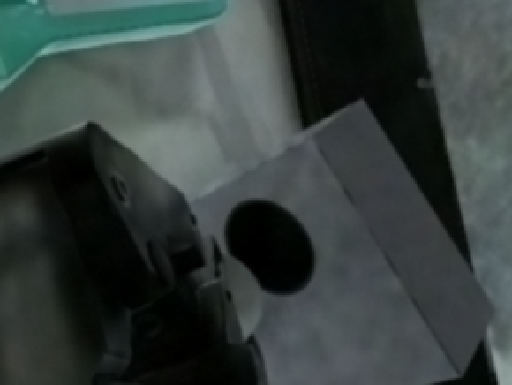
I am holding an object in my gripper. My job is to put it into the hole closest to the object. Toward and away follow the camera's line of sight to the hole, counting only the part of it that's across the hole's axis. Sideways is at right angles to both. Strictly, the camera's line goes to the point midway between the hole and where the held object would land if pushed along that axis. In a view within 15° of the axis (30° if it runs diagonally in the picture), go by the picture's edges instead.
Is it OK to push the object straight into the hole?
Not yet. Tilt the object's tail end 5.9° toward the top of the picture and 2.3° further from the camera, pivoting on its leading end. Move the object 10.5 mm nearer to the camera. Then guide it straight in.
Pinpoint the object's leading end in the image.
[222, 291]
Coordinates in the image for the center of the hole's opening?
[268, 247]
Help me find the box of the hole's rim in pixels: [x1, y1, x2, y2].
[228, 203, 311, 291]
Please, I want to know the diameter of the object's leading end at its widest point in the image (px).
93
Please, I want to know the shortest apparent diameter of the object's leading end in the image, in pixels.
67
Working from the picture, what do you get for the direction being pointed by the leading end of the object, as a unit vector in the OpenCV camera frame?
[0.46, -0.29, 0.84]
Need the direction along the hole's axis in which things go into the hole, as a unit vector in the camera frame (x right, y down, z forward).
[0.55, -0.25, 0.80]
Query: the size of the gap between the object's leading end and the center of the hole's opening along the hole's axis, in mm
11.6
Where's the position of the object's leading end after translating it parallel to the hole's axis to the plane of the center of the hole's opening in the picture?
[247, 269]
